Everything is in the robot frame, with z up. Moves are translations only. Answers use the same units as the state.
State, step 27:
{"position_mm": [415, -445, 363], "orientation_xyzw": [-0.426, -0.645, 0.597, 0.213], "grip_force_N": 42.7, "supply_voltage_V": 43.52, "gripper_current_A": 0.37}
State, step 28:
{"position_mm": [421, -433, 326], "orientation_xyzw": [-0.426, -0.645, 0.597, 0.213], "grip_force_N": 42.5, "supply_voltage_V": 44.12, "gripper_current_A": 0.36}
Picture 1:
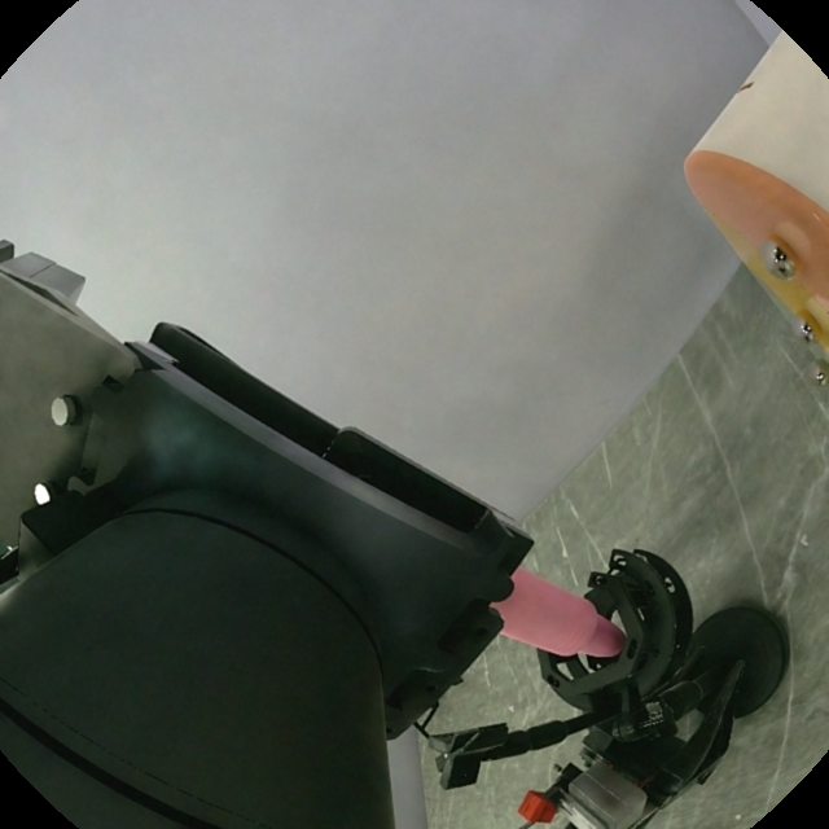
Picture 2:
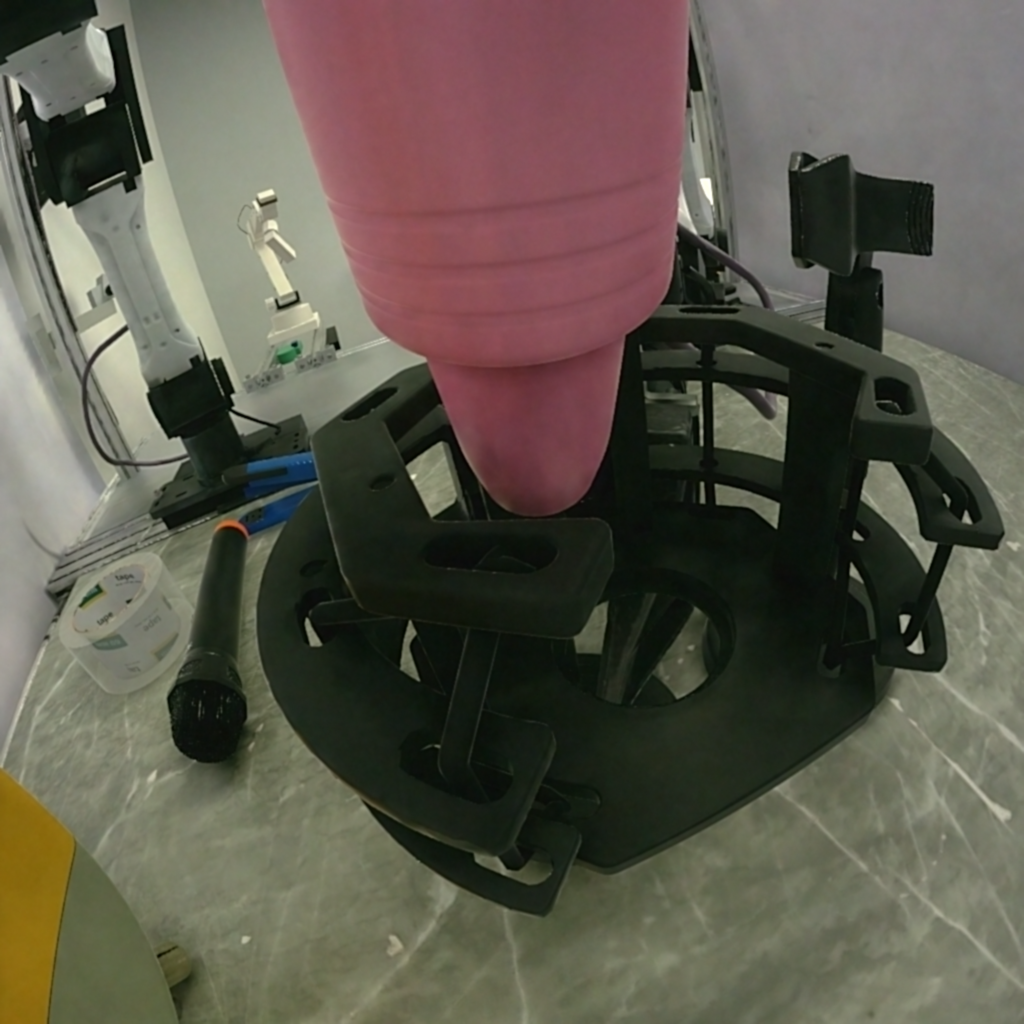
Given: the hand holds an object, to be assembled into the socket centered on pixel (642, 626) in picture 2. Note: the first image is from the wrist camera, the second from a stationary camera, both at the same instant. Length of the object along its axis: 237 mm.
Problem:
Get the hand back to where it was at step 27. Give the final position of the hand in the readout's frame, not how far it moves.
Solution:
[415, -445, 363]

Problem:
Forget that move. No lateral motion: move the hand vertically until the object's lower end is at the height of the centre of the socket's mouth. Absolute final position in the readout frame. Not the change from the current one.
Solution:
[421, -433, 298]

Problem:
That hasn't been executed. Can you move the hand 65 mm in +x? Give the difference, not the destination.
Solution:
[65, 0, 0]
